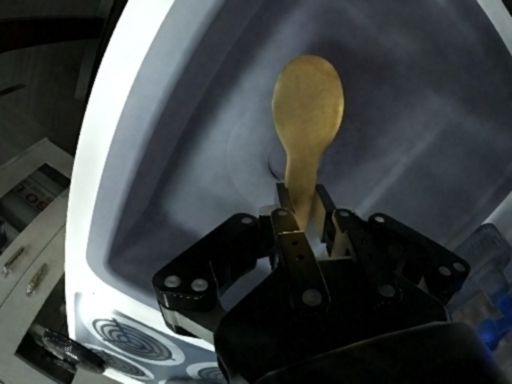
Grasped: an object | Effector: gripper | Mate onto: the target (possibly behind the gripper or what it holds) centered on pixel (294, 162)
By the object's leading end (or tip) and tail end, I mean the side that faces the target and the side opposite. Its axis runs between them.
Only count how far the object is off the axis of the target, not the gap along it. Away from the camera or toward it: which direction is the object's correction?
Toward the camera.

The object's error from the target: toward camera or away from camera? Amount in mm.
Away from camera, 7.0 mm.

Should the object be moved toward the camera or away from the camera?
toward the camera

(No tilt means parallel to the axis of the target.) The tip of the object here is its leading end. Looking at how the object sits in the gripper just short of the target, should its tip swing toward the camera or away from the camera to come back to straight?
Its tip should swing 2° toward the camera.

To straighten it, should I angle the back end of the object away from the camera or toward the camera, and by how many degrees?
Away from the camera, 2 degrees

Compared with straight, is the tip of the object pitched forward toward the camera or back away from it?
The tip is pitched back away from the camera.
